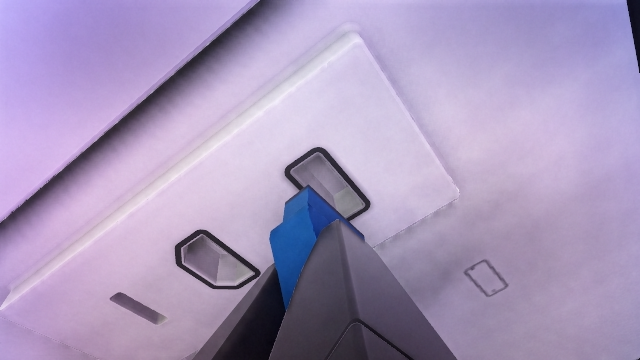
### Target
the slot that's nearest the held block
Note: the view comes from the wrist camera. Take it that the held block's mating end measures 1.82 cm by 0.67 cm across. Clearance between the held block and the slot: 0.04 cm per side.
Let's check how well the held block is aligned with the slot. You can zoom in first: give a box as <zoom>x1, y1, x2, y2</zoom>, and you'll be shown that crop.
<zoom>250, 140, 410, 300</zoom>
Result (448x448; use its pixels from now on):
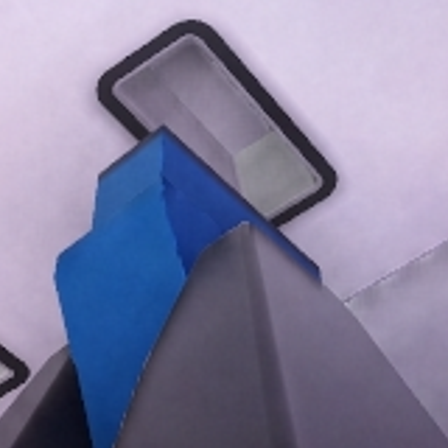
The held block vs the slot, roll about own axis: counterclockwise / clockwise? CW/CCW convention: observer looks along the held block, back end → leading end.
Counterclockwise
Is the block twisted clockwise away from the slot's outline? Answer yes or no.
No
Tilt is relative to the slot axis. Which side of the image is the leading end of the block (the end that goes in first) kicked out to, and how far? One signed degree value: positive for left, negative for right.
-6°
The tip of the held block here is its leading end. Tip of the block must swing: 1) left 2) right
1
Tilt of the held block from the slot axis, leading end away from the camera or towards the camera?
Away
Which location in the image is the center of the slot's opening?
(222, 138)
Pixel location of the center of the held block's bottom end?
(212, 222)
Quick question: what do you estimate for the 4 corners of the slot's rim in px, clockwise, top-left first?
(115, 89), (191, 36), (320, 184), (249, 227)
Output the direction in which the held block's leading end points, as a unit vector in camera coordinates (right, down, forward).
[0.00, -0.53, 0.85]
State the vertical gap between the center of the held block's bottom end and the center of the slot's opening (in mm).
10.0 mm
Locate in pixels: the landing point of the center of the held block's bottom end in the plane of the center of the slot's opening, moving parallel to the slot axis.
(196, 146)
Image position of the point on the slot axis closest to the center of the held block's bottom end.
(241, 214)
